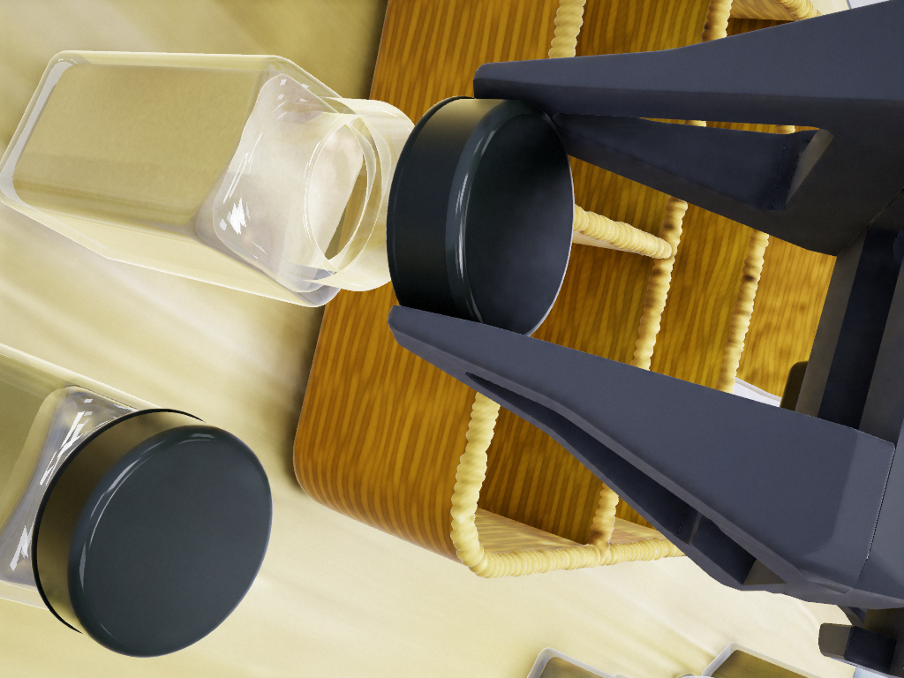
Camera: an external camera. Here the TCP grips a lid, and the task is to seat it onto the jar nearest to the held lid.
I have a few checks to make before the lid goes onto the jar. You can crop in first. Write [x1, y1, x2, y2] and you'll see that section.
[180, 0, 640, 460]
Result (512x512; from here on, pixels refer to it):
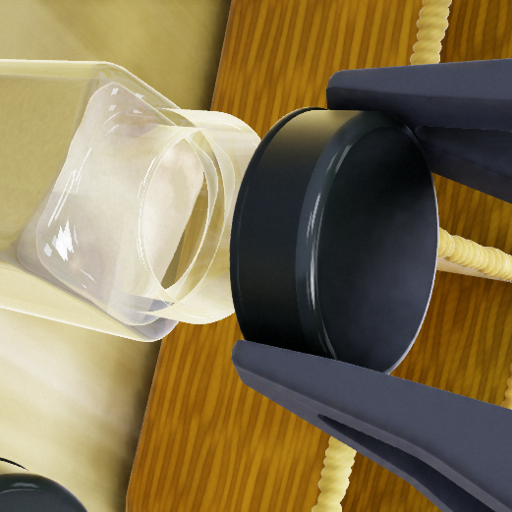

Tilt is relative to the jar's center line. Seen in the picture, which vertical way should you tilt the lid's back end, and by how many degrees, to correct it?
Down, 3°

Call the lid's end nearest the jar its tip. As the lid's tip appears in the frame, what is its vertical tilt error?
Tip tilted down

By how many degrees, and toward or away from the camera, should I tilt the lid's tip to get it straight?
8 degrees, away from the camera.

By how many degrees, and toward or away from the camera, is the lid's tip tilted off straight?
8 degrees, toward the camera.

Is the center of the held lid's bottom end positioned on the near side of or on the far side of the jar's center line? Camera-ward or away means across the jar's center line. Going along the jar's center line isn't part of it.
near side

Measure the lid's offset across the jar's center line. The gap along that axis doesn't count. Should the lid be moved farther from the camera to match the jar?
Yes

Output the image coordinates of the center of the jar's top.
[214, 220]

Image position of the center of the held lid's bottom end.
[307, 246]

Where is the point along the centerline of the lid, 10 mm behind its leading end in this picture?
[361, 251]

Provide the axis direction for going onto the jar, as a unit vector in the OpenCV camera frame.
[-0.75, -0.19, 0.63]

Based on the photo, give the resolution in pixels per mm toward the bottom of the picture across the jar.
5.7

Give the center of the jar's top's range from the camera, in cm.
21.5 cm

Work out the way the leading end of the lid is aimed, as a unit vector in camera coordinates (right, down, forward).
[-0.84, -0.13, 0.52]

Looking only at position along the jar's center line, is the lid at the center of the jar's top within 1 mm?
no

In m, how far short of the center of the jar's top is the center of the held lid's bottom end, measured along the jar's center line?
0.0268 m

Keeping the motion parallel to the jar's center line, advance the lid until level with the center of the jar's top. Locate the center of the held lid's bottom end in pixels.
[191, 228]
